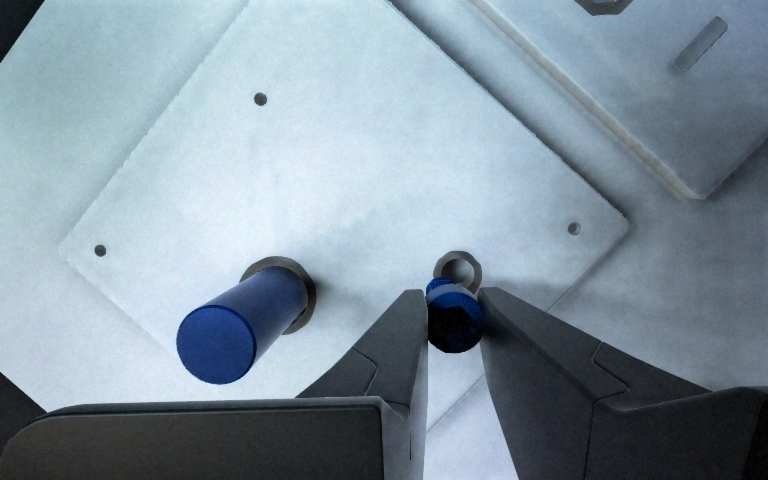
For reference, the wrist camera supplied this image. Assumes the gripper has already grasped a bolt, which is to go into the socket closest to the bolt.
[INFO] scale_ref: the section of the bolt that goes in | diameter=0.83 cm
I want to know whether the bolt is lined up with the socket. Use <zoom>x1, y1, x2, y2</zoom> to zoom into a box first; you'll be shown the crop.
<zoom>380, 240, 480, 340</zoom>
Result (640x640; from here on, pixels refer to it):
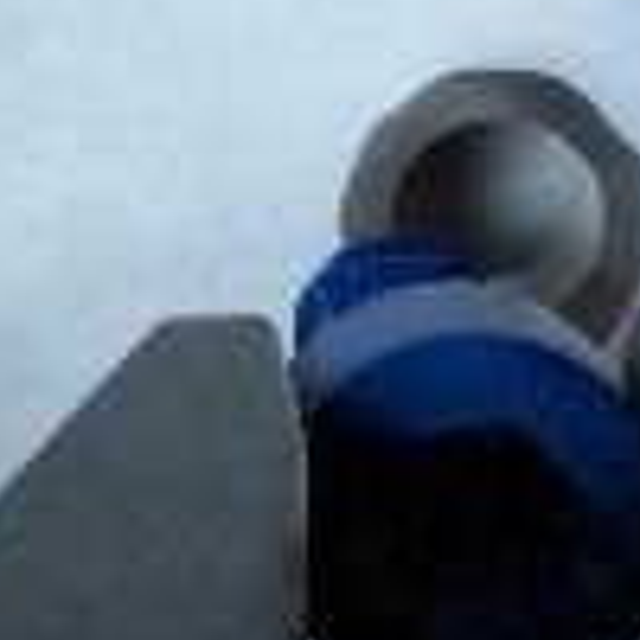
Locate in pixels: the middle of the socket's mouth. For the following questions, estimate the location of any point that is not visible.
(497, 224)
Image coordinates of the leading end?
(393, 332)
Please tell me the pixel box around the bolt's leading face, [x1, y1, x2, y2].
[291, 231, 496, 432]
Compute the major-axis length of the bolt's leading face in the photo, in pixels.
208
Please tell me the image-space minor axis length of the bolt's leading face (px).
200
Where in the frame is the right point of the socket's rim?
(607, 225)
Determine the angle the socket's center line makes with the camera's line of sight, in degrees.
12
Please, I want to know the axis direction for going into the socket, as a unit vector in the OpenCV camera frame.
[0.08, -0.13, 0.99]
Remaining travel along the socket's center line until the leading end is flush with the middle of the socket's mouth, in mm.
Can't tell exactly from nearly end-on: probably 0 to 8 mm. A side view would help.
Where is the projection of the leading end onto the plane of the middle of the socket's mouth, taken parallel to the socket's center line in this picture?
(390, 311)
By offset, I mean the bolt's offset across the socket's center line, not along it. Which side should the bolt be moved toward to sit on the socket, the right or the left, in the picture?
right
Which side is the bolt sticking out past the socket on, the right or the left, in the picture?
left
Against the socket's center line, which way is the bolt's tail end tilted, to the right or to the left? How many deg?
3° right
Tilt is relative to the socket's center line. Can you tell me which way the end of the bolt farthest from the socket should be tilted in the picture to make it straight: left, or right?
Left
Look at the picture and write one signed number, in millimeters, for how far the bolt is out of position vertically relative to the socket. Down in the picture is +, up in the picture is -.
+3.7 mm
